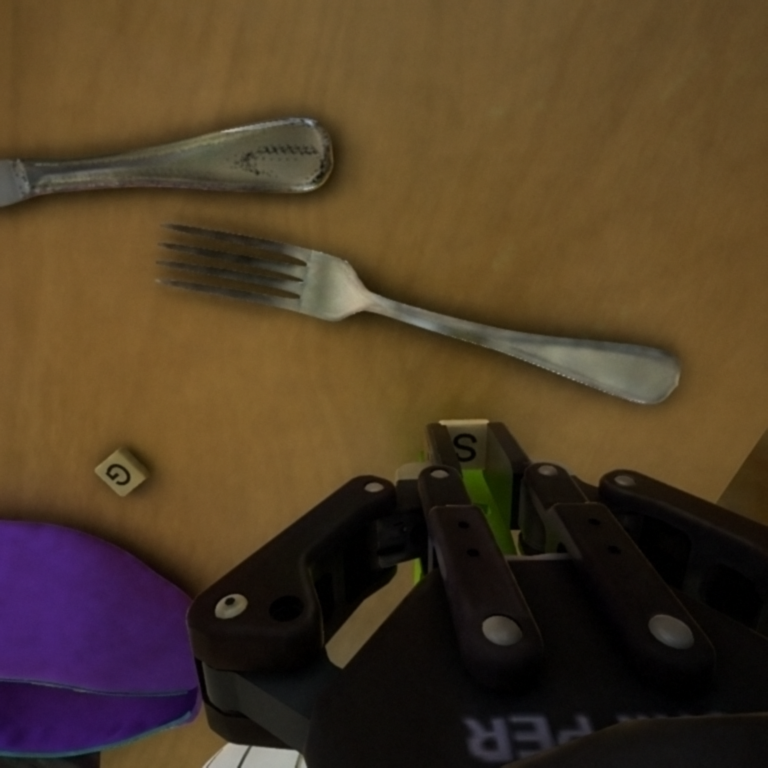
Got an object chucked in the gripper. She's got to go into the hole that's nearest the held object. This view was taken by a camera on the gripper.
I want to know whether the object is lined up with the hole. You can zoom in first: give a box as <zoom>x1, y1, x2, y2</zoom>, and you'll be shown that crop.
<zoom>390, 400, 520, 530</zoom>
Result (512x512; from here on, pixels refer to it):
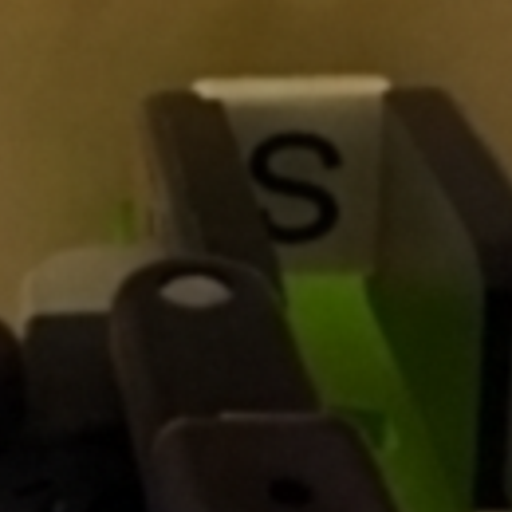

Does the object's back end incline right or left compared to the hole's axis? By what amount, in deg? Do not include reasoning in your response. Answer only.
left, 5°

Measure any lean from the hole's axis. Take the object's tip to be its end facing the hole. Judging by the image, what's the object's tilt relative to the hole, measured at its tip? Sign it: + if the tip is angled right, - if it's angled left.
5°

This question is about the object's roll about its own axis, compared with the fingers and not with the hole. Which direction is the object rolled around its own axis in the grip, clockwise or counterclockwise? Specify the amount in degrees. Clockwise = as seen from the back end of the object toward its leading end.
counterclockwise, 1°

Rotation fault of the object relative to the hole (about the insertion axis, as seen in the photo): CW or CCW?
CCW

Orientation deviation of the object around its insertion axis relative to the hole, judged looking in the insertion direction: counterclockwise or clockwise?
counterclockwise

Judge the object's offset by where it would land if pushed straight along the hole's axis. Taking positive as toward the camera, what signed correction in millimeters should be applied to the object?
+6.1 mm

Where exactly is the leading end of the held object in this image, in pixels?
[285, 268]

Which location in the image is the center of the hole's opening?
[284, 420]

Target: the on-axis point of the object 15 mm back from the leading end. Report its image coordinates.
[292, 122]

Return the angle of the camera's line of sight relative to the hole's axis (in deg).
58°

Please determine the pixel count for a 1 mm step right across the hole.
10.9

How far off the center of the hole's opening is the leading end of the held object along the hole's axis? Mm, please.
12.5 mm

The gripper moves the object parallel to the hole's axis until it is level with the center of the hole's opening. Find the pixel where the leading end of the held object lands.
[269, 382]
